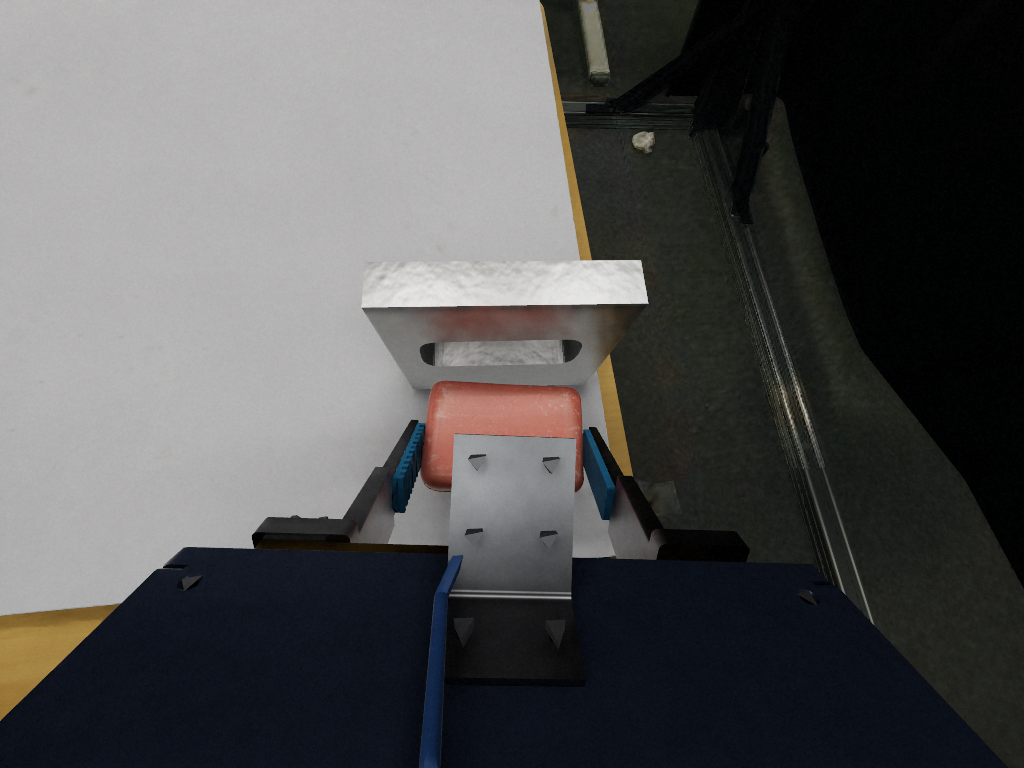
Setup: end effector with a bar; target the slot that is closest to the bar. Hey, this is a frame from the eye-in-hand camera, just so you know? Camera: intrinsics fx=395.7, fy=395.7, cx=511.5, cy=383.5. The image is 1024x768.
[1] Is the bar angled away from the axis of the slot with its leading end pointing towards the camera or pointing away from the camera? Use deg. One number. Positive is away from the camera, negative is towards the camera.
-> 5
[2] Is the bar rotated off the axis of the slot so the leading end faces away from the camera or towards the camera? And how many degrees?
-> 5° away
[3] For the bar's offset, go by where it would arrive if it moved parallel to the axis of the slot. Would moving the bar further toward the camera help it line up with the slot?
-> Yes
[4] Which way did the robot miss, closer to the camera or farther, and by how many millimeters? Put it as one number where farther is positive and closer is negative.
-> +12 mm
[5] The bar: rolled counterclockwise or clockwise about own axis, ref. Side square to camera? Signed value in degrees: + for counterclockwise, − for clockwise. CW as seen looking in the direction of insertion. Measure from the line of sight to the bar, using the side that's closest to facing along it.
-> -1
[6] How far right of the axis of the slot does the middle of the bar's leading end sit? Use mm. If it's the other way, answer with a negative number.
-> 2
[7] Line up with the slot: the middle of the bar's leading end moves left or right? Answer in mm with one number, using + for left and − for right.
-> 2
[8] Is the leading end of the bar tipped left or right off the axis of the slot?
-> Right
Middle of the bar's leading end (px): (505, 388)
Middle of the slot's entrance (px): (501, 354)
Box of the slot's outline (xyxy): [420, 339, 581, 366]
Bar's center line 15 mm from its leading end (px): (504, 415)
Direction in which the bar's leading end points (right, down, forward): [0.03, -0.92, 0.38]
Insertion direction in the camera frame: [-0.05, -0.95, 0.30]
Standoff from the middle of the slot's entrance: 15 mm
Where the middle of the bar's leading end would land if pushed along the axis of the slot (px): (504, 362)
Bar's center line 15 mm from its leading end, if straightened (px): (506, 415)
